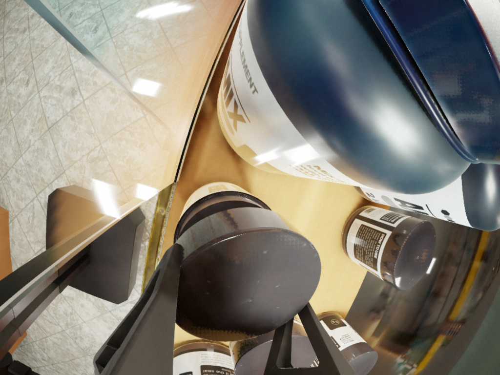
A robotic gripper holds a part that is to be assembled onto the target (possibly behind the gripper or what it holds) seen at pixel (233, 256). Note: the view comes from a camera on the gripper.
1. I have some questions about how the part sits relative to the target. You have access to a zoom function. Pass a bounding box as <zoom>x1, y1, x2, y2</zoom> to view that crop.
<zoom>160, 140, 370, 350</zoom>
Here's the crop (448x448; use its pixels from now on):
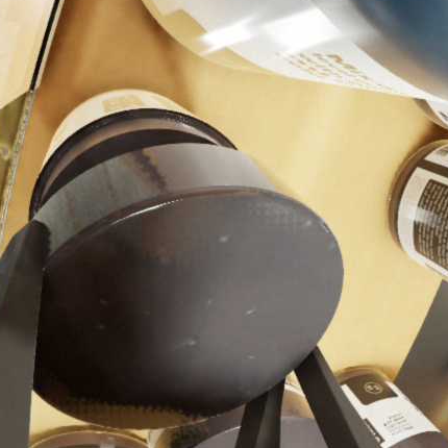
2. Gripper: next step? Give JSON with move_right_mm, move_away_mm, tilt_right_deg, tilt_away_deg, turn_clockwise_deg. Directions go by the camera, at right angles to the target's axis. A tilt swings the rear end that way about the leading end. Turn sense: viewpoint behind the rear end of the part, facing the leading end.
{"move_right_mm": -0.1, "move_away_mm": -1.2, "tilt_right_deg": -1, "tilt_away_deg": -14, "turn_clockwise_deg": 0}
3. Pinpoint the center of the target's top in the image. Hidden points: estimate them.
[155, 247]
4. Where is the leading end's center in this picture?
[168, 281]
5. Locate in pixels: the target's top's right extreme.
[267, 206]
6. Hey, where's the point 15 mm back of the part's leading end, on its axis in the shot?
[182, 315]
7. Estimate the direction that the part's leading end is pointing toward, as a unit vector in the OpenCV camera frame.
[-0.29, -0.33, 0.90]
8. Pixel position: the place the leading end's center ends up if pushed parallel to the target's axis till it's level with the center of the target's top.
[156, 250]
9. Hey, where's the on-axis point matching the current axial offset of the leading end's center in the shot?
[166, 278]
